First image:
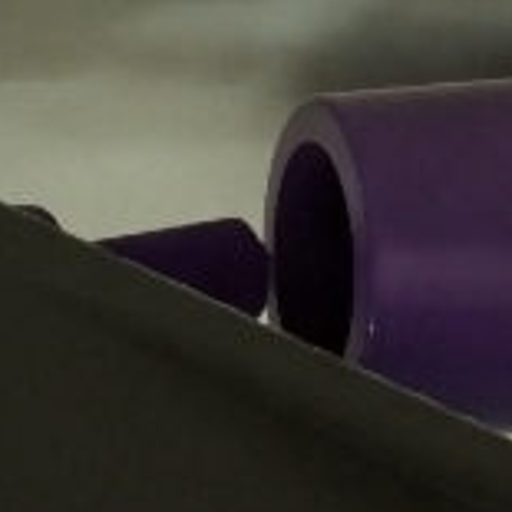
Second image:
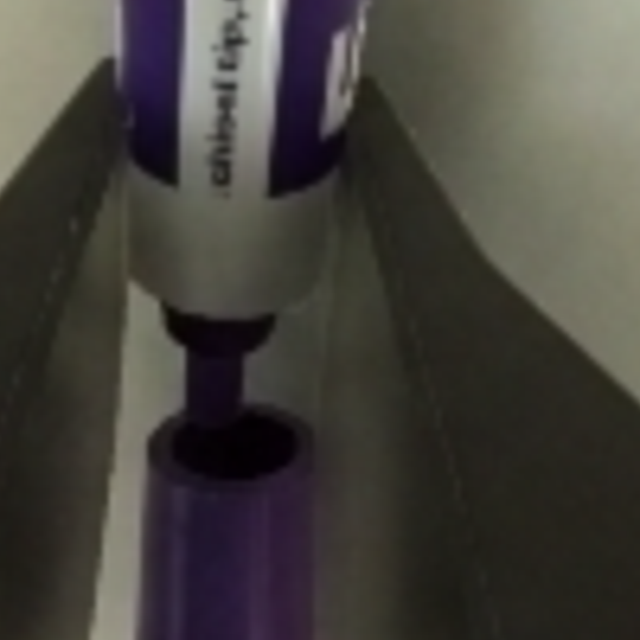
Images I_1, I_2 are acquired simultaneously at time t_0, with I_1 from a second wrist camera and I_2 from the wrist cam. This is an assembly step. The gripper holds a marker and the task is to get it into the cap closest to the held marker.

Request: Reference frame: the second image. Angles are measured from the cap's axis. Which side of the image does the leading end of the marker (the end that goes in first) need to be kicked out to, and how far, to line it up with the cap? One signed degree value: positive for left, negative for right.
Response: -3°

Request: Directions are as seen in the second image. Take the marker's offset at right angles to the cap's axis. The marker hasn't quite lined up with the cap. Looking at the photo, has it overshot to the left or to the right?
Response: It has overshot to the left.

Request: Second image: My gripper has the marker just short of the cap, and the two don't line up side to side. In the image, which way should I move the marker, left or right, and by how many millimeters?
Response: Right, 2.0 mm

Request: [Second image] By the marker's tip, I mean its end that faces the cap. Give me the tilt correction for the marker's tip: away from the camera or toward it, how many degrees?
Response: Toward the camera, 14°

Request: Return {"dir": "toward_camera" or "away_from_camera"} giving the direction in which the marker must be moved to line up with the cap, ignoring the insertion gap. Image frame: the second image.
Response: {"dir": "toward_camera"}
